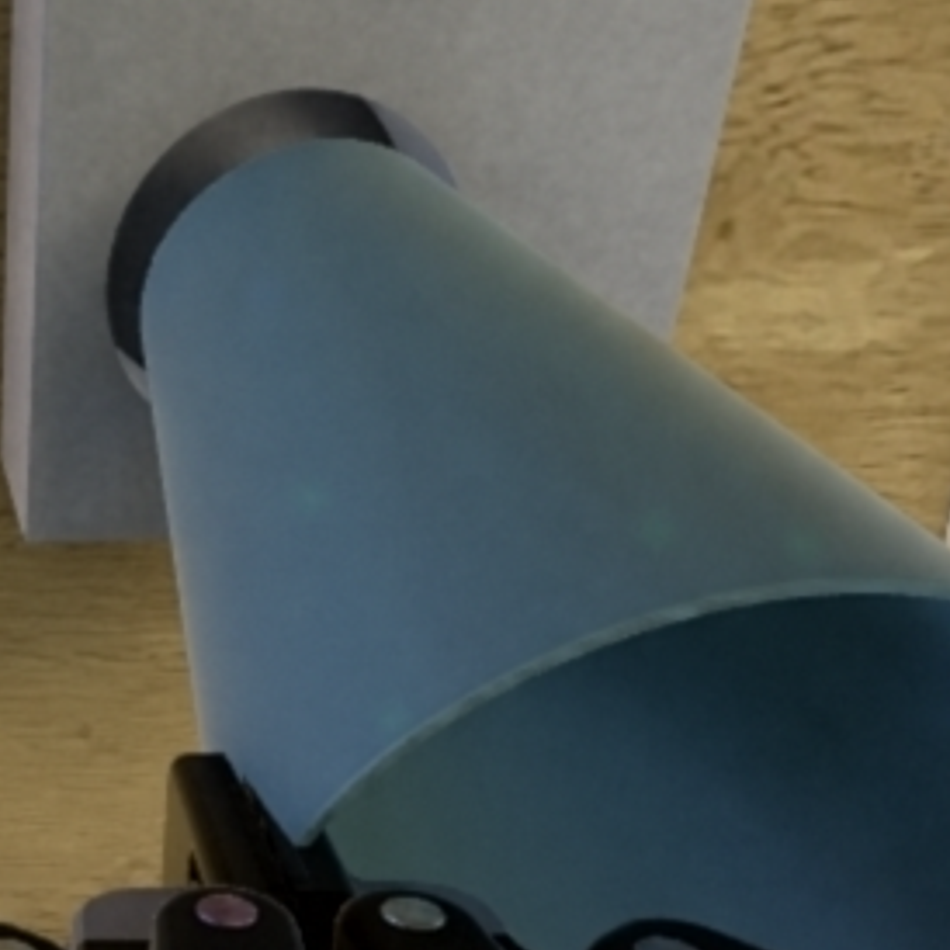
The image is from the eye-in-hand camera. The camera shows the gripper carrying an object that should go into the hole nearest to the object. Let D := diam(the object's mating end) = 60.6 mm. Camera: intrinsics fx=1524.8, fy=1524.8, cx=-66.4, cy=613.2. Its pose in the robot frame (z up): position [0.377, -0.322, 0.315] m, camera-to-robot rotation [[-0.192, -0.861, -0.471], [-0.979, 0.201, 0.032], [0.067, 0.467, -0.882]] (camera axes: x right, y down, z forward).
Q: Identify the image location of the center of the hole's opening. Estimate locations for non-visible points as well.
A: [286, 278]

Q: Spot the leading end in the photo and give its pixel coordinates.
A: [296, 287]

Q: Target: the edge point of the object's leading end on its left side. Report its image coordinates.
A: [141, 294]

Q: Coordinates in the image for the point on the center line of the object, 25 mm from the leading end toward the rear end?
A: [345, 370]

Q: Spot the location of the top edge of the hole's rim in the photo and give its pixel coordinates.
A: [307, 88]

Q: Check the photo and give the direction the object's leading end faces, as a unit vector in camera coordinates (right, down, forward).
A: [-0.12, -0.66, 0.74]

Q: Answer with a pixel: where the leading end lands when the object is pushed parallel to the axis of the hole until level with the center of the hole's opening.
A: [287, 277]

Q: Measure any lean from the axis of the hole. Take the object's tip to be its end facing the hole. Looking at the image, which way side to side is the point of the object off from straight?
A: Left

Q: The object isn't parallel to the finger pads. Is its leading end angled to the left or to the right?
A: Left

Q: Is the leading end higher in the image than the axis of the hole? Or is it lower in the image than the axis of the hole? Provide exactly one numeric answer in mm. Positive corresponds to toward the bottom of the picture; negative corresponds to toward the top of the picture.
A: -0.2

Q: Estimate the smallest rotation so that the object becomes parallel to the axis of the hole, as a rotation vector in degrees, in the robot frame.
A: [0, 14, 0]

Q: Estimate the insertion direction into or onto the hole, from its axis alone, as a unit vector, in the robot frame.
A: [0.00, 0.00, -1.00]

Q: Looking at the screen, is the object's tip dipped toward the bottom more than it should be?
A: No
